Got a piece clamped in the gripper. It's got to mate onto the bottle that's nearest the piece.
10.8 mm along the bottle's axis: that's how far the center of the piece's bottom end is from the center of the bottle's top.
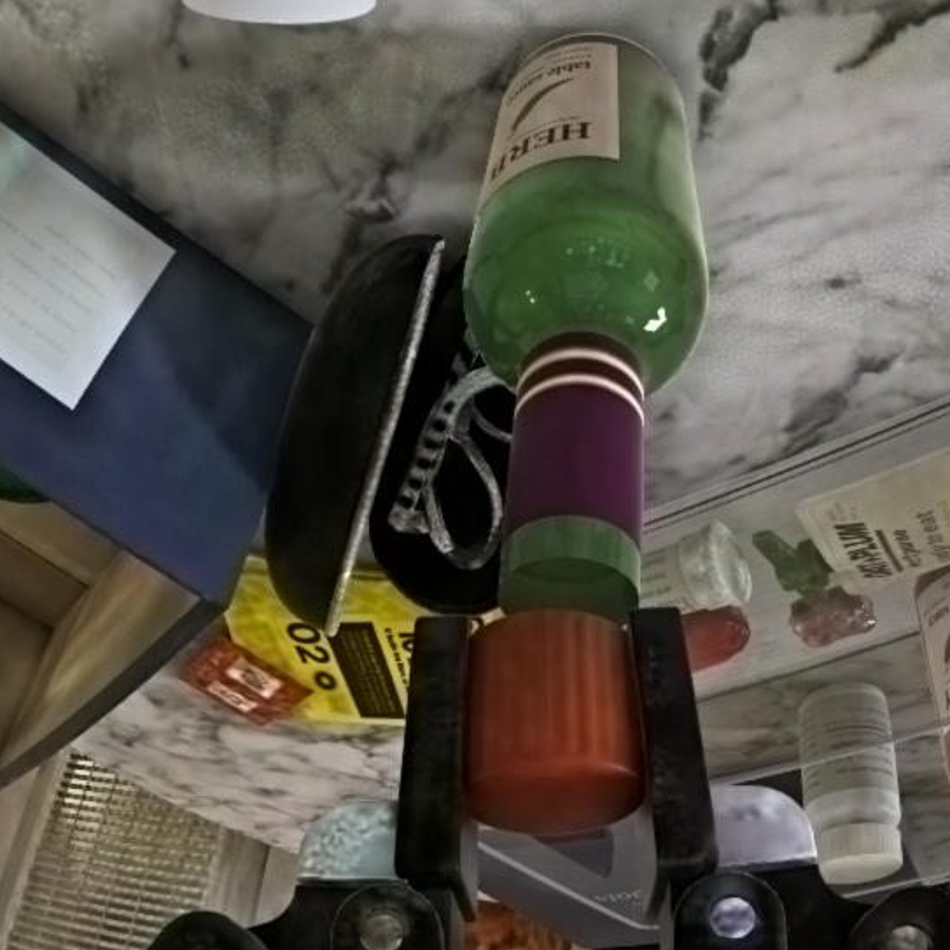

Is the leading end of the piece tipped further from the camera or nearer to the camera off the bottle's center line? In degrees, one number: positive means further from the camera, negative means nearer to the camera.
1
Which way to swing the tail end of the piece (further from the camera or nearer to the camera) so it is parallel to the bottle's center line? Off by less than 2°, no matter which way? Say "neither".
neither
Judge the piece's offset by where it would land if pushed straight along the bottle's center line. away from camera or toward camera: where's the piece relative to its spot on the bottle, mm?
toward camera, 1.4 mm
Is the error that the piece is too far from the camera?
No
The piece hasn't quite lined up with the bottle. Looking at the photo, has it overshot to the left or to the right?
It has overshot to the left.
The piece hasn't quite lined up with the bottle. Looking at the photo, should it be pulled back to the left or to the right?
It should be pulled back to the right.
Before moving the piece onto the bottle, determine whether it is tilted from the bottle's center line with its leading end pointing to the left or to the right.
Left
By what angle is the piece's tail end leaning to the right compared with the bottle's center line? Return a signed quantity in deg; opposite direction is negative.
5
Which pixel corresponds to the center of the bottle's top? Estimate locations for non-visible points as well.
(568,601)
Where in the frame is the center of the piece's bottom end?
(548,658)
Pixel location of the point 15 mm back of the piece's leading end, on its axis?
(551,756)
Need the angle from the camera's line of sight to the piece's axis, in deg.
58
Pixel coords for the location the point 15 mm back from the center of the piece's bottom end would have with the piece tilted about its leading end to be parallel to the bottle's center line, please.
(540,756)
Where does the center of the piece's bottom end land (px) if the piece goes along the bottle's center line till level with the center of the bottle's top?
(553,594)
